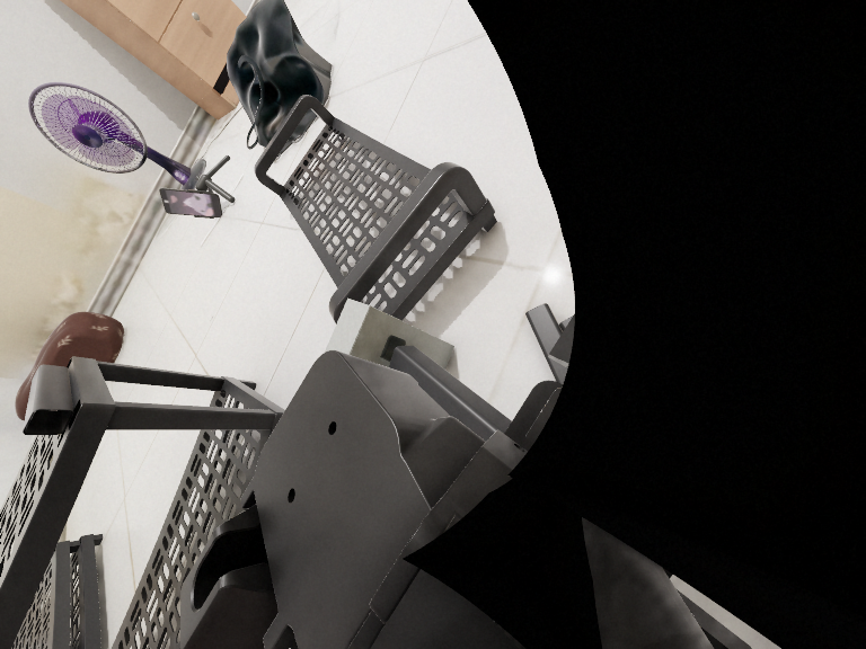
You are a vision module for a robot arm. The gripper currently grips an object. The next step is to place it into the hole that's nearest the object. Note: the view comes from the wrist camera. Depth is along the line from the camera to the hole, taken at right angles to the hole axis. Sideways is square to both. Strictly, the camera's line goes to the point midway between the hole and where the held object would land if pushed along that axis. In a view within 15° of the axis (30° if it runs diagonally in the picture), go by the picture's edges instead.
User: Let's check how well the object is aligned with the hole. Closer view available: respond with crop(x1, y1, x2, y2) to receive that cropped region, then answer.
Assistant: crop(350, 270, 520, 440)
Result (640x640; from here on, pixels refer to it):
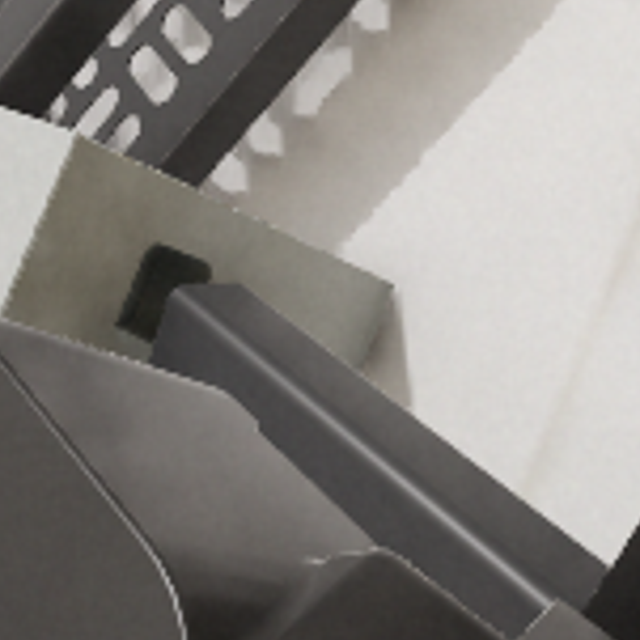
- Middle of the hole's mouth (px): (165, 299)
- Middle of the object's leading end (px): (196, 325)
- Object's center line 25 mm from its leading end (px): (263, 382)
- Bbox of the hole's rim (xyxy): [109, 238, 215, 356]
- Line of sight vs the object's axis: 47.9 degrees
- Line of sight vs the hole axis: 47.1 degrees
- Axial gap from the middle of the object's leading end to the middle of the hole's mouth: 14.5 mm
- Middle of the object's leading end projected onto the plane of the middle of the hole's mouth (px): (154, 306)
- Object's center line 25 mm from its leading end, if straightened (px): (278, 363)
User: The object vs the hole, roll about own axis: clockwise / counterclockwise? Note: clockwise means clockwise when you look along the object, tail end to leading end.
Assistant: Counterclockwise
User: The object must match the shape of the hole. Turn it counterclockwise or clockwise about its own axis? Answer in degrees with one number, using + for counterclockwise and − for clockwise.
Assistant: -17.8
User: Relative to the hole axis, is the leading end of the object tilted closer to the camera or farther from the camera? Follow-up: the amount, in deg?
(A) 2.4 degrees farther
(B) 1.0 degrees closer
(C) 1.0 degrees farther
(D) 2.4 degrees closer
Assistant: A
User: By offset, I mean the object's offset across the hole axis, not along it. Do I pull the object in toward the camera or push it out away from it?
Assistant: Push it out away from the camera, 2.3 mm.
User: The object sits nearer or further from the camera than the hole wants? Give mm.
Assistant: Nearer, 2.3 mm.
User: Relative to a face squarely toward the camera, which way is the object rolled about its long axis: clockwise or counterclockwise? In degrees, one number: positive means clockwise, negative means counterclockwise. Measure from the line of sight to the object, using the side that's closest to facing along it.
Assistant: -32.8
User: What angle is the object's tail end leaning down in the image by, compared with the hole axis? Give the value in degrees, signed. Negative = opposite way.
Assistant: 11.4
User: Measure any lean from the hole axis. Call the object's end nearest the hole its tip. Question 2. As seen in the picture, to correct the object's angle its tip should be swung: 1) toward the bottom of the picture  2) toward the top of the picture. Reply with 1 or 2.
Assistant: 1
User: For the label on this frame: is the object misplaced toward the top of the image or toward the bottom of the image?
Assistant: Bottom
